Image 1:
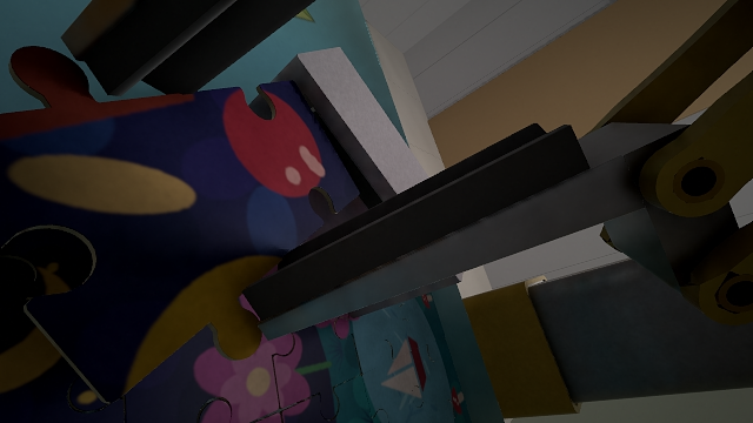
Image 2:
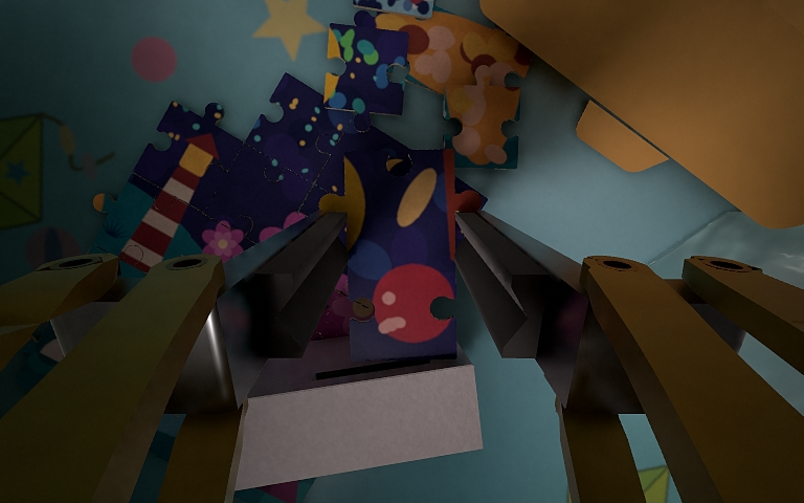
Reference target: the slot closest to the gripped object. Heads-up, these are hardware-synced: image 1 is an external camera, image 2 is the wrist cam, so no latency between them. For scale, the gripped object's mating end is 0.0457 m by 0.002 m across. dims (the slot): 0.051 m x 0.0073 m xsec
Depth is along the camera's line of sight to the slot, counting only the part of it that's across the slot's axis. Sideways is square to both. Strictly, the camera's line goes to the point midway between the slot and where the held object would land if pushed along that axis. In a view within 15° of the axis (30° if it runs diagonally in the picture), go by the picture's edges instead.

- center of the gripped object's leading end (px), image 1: (326, 139)
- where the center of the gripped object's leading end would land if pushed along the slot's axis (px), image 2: (404, 364)
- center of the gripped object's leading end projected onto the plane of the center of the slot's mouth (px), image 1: (329, 138)
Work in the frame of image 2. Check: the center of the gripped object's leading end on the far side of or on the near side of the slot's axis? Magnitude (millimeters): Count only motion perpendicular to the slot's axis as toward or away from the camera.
near side, 1.8 mm
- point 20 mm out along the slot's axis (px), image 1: (325, 192)
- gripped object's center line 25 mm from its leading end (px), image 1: (284, 158)
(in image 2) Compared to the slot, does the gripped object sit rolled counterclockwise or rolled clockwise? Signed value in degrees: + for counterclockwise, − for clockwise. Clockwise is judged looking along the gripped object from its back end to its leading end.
-4
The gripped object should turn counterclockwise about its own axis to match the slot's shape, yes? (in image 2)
yes
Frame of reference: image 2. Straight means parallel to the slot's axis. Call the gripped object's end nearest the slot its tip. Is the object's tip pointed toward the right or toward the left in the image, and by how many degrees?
Toward the left, 6°
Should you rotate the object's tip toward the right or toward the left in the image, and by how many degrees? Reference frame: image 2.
Toward the right, 6°
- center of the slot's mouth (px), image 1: (349, 169)
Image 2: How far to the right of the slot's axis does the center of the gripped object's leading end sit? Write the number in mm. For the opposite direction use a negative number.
+13.5
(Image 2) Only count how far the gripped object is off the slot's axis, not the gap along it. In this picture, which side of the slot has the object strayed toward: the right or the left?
It has strayed toward the right.
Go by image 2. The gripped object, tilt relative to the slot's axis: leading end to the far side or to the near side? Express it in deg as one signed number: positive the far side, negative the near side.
0
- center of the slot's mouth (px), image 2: (373, 368)
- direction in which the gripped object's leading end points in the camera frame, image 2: [0.02, 1.00, 0.04]
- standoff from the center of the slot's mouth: 2.3 mm
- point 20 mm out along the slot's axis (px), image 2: (367, 322)
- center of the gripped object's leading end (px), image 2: (403, 359)
